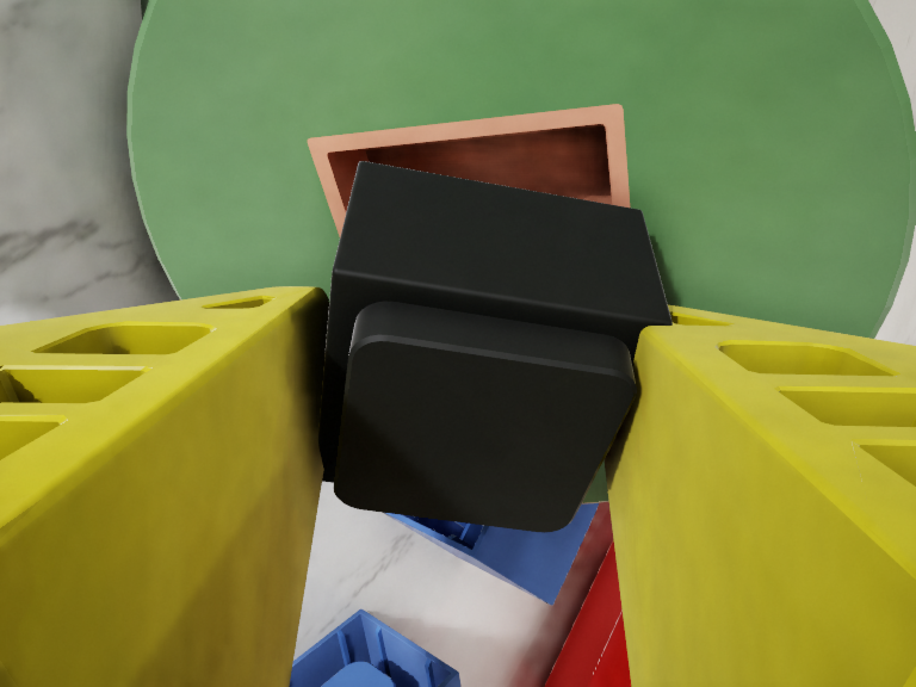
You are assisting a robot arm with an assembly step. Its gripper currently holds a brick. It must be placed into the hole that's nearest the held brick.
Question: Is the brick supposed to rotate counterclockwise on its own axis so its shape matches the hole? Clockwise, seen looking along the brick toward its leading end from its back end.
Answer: yes
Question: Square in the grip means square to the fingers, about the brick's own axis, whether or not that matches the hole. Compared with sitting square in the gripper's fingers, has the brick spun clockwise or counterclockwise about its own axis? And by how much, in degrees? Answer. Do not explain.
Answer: 11° clockwise
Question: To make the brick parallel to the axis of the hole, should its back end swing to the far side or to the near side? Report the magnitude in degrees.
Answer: 0°
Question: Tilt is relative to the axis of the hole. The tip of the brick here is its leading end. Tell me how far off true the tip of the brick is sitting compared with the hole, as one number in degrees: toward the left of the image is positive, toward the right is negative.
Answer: 11°
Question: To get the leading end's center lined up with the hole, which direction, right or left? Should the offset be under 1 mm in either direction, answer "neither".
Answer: neither
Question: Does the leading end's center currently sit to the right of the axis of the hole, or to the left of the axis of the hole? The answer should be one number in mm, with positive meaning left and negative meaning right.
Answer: -0.4
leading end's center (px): (475, 295)
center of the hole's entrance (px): (483, 261)
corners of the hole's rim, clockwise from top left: (326, 152), (605, 123), (625, 359), (395, 362)
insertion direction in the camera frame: [0.22, -0.63, 0.75]
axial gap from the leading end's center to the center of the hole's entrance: 7.4 mm
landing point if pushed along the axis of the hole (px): (487, 262)
